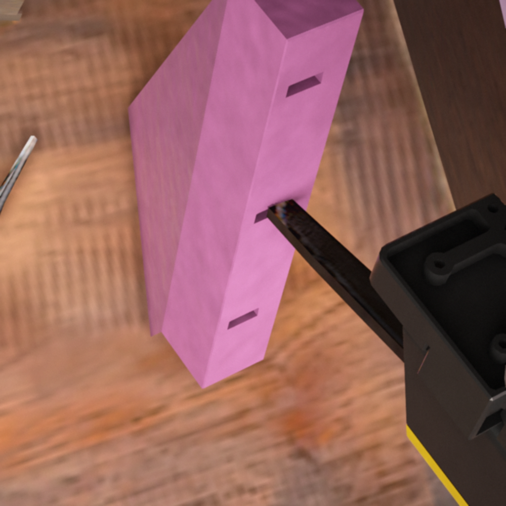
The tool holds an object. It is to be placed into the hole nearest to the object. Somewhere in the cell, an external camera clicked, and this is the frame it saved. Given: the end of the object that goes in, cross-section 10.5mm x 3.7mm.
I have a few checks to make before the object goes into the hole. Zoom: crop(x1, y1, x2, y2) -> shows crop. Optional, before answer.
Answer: crop(210, 150, 380, 320)
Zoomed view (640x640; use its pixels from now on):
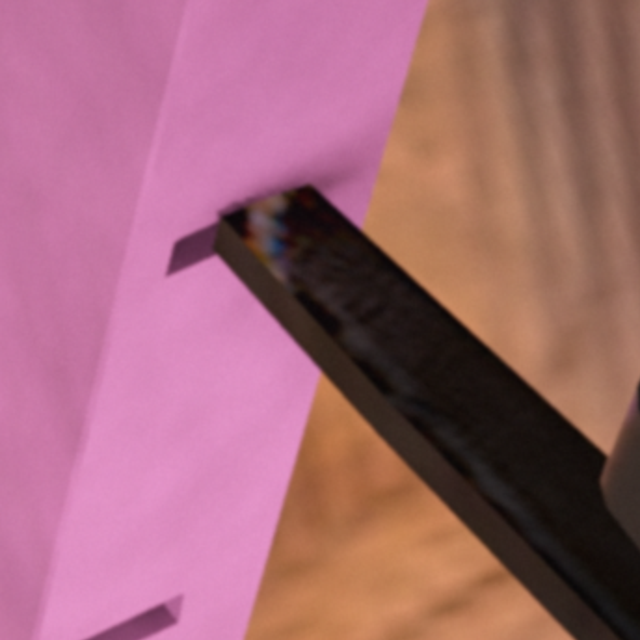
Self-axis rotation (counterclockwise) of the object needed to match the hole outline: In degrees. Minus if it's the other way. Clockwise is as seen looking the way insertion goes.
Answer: 8
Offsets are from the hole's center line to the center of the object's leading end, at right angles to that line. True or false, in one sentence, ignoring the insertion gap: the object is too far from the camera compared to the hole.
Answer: False, it is not too far from the camera.
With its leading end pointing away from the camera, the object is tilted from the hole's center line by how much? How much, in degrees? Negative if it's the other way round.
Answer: 6
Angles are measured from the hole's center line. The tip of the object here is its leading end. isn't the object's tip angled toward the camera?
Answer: no
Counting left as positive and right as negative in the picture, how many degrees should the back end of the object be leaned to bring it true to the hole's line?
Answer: 6°
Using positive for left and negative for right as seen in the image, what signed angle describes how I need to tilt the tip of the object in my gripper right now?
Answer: -6°
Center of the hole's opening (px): (231, 231)
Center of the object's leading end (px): (261, 216)
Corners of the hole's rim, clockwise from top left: (174, 240), (297, 185), (287, 223), (164, 278)
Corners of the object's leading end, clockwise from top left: (219, 216), (311, 181), (302, 216), (211, 250)
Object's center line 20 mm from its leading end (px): (422, 378)
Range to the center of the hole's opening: 51.5 cm
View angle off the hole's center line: 64 degrees
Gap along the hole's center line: 0.8 mm
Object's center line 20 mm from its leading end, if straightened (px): (408, 404)
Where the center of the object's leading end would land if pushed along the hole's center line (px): (255, 208)
